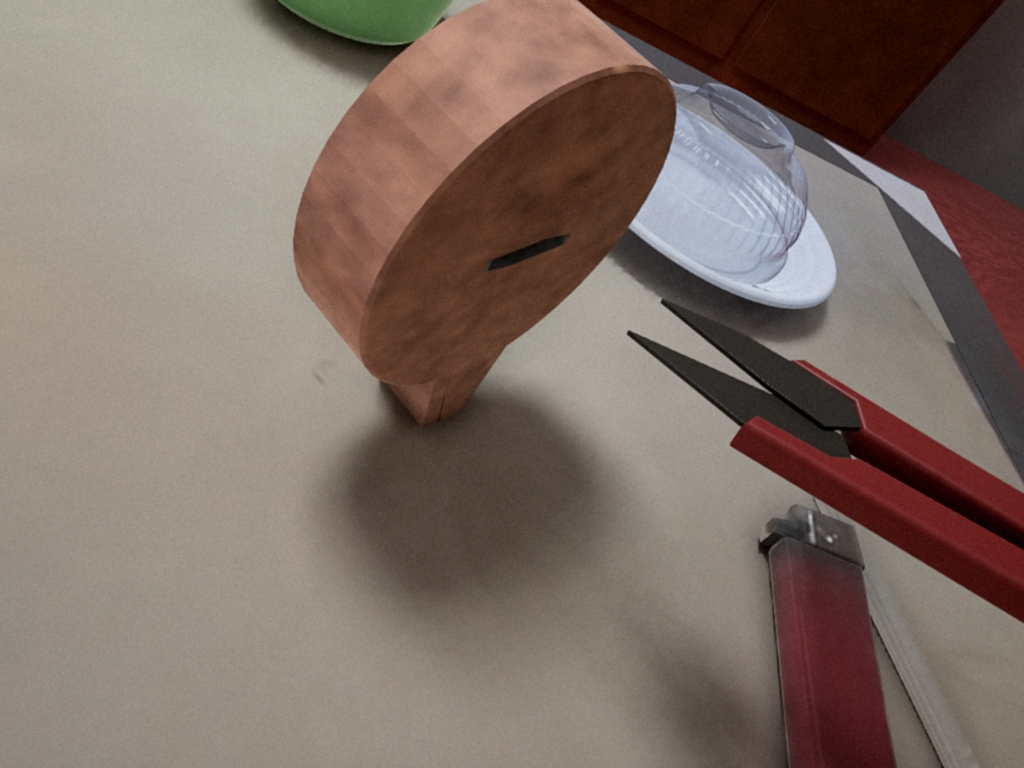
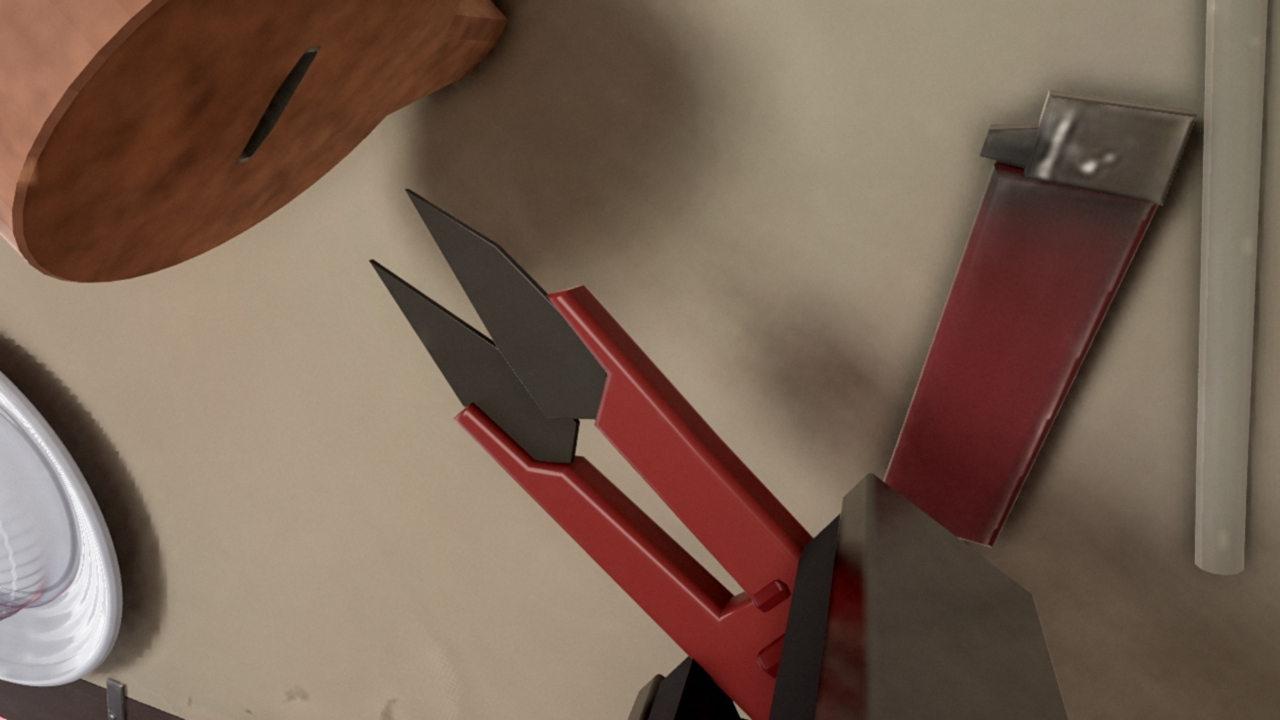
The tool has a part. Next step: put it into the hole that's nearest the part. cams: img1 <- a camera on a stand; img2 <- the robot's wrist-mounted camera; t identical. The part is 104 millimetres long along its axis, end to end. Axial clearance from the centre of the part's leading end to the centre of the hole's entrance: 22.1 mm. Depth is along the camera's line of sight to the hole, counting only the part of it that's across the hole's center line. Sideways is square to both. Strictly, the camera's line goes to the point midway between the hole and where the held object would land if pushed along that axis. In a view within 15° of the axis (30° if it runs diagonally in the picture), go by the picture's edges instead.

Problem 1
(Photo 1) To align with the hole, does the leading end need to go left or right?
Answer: left
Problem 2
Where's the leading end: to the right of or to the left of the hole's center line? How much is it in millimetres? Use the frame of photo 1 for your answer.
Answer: right, 6.3 mm
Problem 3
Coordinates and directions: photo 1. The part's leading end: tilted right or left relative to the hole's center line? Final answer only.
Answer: left
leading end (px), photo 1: (644, 315)
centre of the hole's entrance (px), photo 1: (529, 251)
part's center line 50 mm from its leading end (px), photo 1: (946, 498)
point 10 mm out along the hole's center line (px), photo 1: (567, 291)
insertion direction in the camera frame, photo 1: [-0.64, -0.73, 0.26]
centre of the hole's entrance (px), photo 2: (276, 107)
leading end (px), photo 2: (388, 225)
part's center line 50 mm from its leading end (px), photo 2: (666, 520)
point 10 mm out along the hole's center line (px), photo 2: (330, 165)
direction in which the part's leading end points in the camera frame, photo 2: [-0.69, -0.71, 0.16]
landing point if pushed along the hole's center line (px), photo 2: (262, 91)
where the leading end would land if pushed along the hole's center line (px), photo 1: (556, 225)
